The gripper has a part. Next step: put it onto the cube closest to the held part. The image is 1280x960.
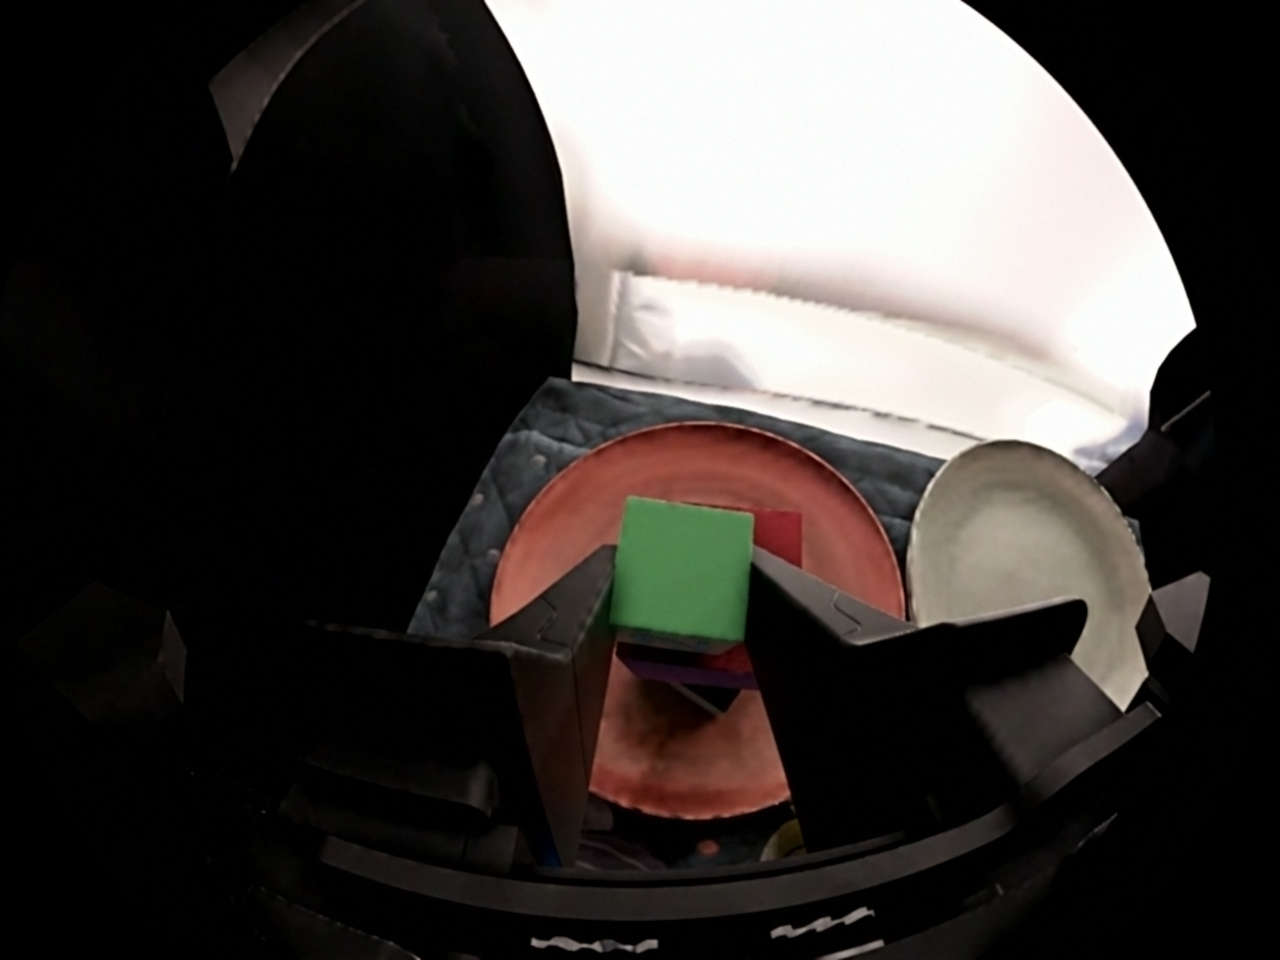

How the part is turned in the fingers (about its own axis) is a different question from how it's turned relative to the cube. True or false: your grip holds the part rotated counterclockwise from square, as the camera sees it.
False
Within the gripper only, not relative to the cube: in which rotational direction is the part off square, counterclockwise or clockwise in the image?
Clockwise
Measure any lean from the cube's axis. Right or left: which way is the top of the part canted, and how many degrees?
Right, 7 degrees
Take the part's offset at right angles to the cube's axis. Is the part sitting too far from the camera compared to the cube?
No
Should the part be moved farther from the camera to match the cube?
Yes
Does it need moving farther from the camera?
Yes.
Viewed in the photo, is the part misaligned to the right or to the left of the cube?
Left
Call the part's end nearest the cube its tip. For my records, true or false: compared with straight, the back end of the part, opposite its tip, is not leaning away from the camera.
True
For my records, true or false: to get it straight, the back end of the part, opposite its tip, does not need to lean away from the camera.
False
